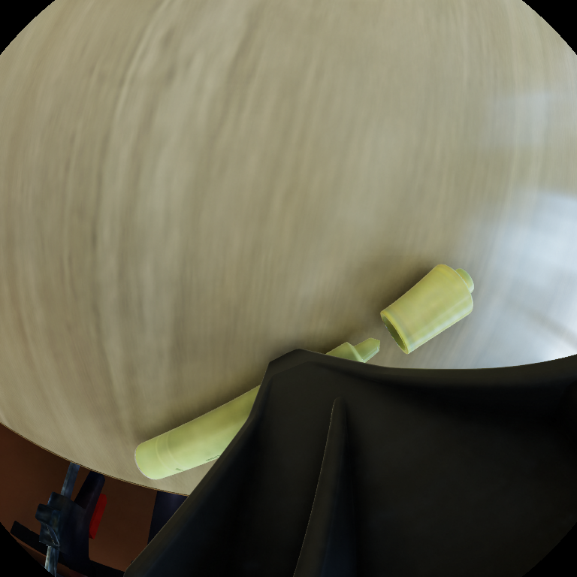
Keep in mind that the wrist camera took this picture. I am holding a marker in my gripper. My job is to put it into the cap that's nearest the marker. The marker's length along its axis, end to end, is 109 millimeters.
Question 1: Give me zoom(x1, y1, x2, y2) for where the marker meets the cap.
zoom(320, 300, 420, 400)
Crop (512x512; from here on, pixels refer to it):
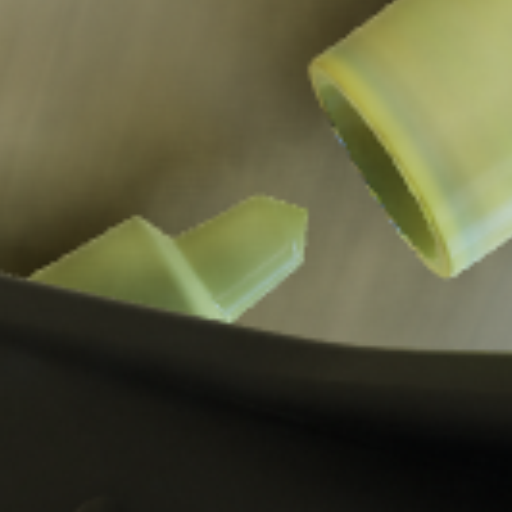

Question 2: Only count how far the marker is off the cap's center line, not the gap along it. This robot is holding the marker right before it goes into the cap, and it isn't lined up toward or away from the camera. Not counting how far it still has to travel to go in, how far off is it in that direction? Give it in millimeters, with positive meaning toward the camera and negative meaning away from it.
-3.6 mm

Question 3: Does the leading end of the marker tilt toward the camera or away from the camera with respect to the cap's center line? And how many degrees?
1 deg away

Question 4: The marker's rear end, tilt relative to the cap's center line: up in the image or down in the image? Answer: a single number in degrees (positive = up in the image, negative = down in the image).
-1
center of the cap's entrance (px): (378, 171)
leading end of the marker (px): (306, 209)
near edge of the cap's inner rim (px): (393, 161)
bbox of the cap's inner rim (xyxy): [321, 81, 437, 259]
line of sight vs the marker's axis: 84 deg
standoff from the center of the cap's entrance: 4.5 mm
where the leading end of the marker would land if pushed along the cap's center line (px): (367, 169)
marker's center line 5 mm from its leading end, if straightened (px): (239, 253)
